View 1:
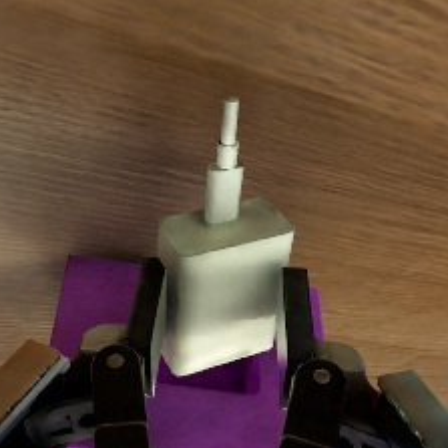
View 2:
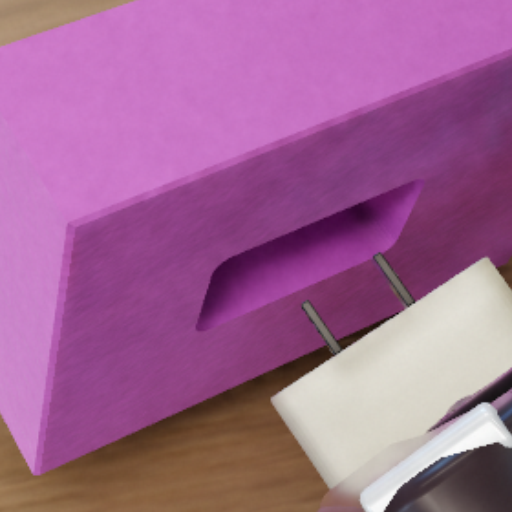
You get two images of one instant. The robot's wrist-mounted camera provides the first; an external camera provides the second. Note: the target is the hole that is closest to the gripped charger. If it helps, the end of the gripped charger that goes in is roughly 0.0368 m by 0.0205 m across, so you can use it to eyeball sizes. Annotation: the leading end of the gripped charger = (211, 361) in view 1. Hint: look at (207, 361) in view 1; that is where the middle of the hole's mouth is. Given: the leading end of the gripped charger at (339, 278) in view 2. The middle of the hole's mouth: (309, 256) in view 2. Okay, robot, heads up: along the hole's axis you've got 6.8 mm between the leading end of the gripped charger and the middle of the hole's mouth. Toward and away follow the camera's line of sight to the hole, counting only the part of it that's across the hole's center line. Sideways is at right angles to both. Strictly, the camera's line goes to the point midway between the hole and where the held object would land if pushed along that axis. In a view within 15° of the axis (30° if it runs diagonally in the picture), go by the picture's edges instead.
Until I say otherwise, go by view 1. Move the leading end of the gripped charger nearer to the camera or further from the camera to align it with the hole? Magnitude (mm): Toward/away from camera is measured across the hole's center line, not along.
further, 3.4 mm
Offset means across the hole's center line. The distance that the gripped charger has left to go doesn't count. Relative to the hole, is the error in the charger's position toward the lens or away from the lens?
Toward the lens
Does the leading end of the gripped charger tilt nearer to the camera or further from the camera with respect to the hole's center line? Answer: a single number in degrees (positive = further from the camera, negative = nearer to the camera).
-11
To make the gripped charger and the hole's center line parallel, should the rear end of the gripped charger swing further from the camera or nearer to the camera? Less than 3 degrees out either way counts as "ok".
nearer
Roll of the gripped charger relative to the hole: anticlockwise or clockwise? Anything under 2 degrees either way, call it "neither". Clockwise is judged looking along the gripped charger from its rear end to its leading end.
anticlockwise
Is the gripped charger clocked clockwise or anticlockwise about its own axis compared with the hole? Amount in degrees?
anticlockwise, 26 degrees
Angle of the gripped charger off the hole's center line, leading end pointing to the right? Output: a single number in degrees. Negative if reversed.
11
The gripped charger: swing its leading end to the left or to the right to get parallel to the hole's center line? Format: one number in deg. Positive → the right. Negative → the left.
-11
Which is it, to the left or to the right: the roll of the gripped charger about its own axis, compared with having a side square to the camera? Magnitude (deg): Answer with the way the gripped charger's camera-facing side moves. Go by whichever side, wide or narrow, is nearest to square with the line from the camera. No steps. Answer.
right, 31 degrees
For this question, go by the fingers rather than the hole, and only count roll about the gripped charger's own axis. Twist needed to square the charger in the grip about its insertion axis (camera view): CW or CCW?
CW
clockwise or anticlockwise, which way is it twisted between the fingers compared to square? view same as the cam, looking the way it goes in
anticlockwise
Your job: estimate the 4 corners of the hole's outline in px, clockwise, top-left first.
(157, 329), (258, 342), (260, 396), (152, 382)
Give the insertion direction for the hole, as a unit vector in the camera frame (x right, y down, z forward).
[-0.14, 0.61, 0.78]
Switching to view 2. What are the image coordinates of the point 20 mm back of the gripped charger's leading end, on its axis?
(418, 393)
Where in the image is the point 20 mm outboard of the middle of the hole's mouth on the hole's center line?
(383, 362)
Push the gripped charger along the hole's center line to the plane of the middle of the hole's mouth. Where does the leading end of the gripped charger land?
(314, 243)
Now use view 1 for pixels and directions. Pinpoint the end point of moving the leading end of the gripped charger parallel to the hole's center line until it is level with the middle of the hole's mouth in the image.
(207, 370)
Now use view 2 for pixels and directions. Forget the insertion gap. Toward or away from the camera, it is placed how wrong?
Too much toward the camera
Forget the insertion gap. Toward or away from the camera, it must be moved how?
Away from the camera
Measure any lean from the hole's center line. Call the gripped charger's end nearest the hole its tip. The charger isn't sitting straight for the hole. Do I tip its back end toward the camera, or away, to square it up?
Toward
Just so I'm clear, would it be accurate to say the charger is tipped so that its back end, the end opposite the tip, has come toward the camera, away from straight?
No
